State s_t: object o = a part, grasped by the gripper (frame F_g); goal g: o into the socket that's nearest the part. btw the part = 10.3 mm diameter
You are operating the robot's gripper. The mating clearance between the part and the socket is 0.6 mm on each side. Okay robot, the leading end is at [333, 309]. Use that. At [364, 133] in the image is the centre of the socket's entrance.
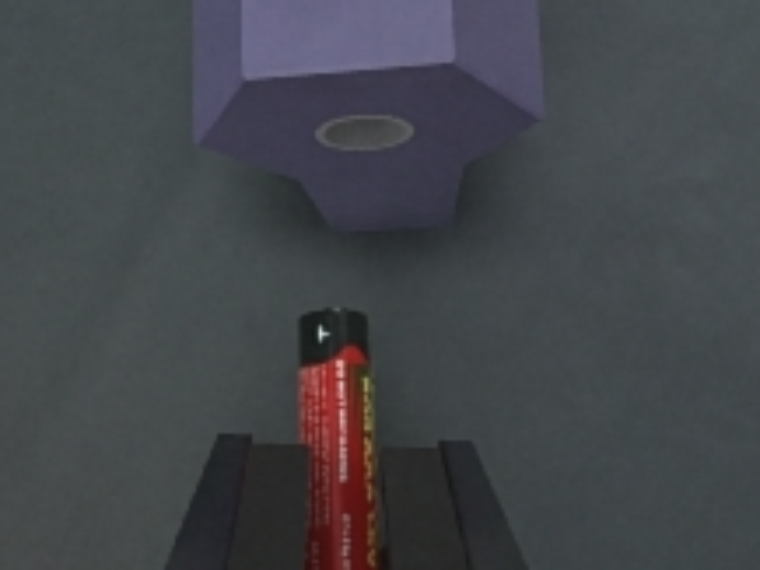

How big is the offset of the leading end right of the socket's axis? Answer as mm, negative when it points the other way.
-5.1
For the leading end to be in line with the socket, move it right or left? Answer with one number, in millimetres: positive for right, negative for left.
5.1
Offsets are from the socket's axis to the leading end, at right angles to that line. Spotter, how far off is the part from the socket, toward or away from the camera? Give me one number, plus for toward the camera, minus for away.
-6.1 mm
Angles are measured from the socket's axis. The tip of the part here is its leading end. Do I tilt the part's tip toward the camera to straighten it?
Yes.
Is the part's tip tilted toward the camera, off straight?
No.
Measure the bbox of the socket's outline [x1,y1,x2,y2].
[323, 118, 406, 147]
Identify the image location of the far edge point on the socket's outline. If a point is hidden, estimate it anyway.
[364, 147]
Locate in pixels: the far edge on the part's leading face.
[334, 318]
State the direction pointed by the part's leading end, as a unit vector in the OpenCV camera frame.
[-0.02, -0.97, 0.24]
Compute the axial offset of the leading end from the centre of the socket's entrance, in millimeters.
23.7
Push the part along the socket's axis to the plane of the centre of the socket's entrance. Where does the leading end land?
[329, 149]
